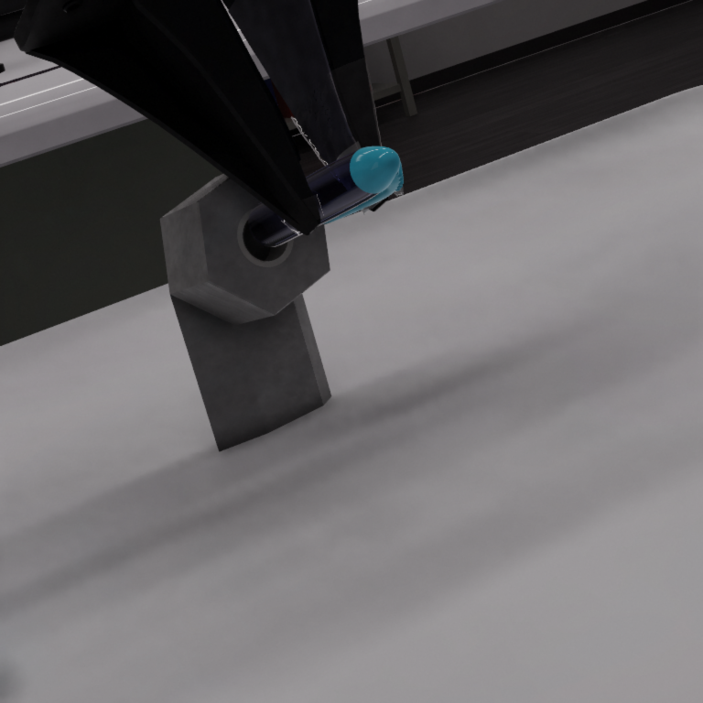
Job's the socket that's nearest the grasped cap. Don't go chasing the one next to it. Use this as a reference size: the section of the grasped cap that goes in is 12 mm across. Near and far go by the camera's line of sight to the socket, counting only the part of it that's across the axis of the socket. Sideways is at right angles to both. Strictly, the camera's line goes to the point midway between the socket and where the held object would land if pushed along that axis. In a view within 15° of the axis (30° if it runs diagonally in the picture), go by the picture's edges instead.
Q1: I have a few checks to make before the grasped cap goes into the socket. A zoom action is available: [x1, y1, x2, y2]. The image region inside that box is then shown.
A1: [220, 160, 350, 290]
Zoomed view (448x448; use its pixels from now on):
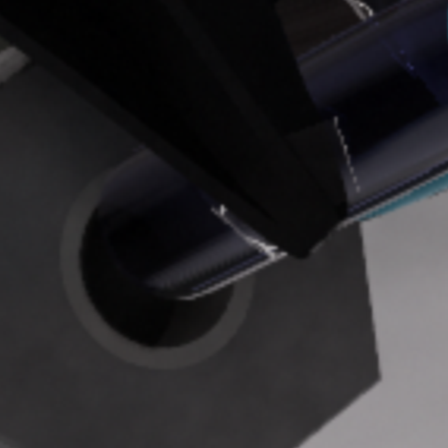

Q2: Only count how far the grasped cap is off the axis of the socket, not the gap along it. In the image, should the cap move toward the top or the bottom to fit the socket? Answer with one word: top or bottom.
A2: bottom

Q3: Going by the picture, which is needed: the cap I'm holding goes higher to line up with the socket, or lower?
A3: lower

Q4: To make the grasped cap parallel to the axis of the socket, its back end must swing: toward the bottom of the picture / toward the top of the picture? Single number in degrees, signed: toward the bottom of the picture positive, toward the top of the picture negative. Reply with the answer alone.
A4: 3.4

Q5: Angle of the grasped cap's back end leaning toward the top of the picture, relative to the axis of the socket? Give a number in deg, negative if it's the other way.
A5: 3.4
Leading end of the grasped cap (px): [171, 221]
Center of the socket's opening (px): [158, 263]
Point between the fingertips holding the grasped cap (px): [425, 192]
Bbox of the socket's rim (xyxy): [80, 178, 235, 348]
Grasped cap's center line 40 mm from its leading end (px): [408, 94]
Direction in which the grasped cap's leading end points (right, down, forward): [-0.45, 0.14, 0.88]
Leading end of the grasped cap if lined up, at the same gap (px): [181, 255]
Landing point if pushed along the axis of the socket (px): [148, 230]
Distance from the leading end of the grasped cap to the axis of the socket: 2.6 mm
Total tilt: 3.4 degrees
